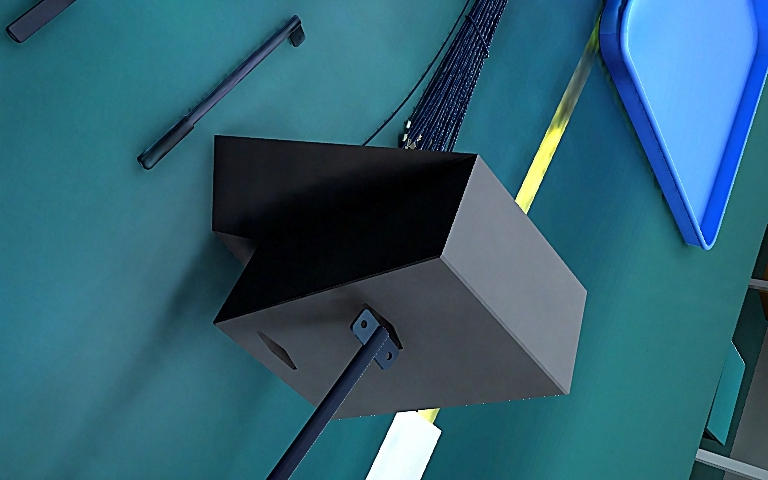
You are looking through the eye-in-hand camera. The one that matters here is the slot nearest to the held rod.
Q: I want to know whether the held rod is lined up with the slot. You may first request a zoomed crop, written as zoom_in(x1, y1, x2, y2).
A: zoom_in(140, 120, 500, 480)
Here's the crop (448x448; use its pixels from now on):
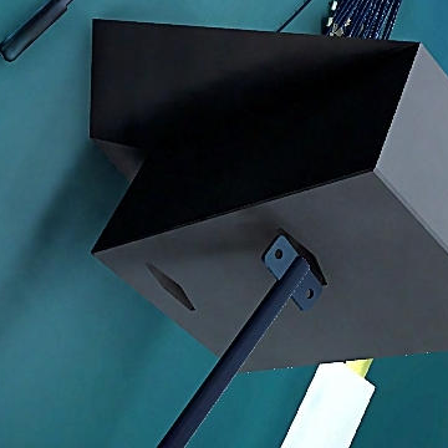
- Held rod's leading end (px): (302, 261)
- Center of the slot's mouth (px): (303, 257)
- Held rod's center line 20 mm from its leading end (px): (251, 333)
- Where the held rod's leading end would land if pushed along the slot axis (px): (310, 241)
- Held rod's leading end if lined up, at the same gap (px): (295, 276)
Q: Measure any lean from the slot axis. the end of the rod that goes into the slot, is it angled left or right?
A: right
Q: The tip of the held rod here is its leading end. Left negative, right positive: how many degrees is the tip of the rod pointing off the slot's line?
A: 13°
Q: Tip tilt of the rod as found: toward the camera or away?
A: As found, the tip is tilted 7° toward the camera.
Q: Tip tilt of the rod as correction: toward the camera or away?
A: As correction, the tip should be tilted 7° away from the camera.
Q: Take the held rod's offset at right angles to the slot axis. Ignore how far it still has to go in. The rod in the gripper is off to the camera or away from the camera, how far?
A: To the camera, 7.2 mm.
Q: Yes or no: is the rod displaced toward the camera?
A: Yes
